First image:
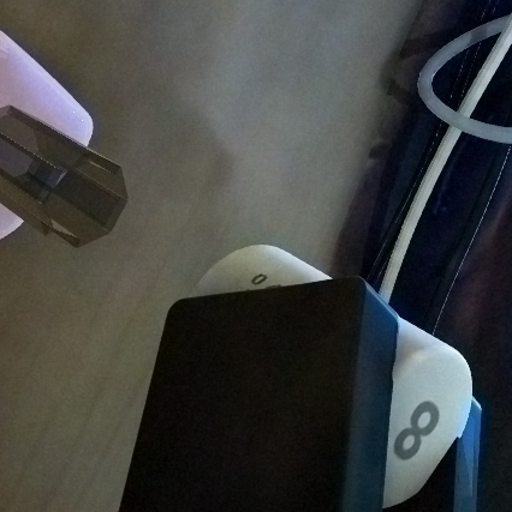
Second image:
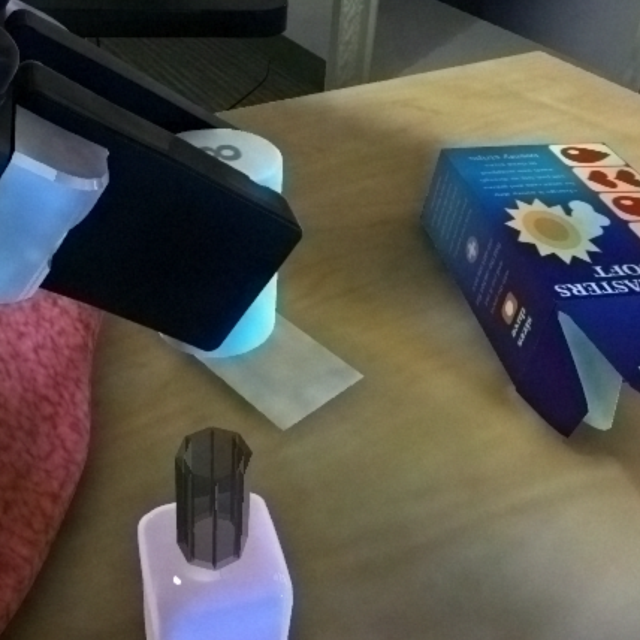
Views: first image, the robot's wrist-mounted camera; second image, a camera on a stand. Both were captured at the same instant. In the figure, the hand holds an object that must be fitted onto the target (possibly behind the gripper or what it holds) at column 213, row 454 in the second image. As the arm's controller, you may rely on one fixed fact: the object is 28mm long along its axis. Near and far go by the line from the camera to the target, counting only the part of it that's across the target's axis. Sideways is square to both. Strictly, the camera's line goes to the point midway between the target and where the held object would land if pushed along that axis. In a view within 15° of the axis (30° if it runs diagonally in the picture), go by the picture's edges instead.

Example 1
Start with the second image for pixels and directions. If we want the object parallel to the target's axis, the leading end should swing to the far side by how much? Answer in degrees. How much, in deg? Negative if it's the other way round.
0.9
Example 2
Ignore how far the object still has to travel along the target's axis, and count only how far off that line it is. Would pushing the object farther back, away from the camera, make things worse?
No
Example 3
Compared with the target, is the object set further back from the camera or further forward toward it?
Further forward
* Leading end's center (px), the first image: (243, 317)
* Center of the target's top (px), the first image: (83, 201)
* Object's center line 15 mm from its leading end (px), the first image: (329, 374)
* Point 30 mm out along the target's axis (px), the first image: (213, 288)
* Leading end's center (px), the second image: (215, 319)
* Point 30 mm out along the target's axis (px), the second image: (214, 322)
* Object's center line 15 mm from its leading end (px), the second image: (216, 234)
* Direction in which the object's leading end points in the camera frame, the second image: [-0.06, 0.84, 0.54]
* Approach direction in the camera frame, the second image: [-0.05, 0.83, 0.55]
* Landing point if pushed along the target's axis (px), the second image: (214, 469)
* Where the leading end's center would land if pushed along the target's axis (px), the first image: (96, 217)
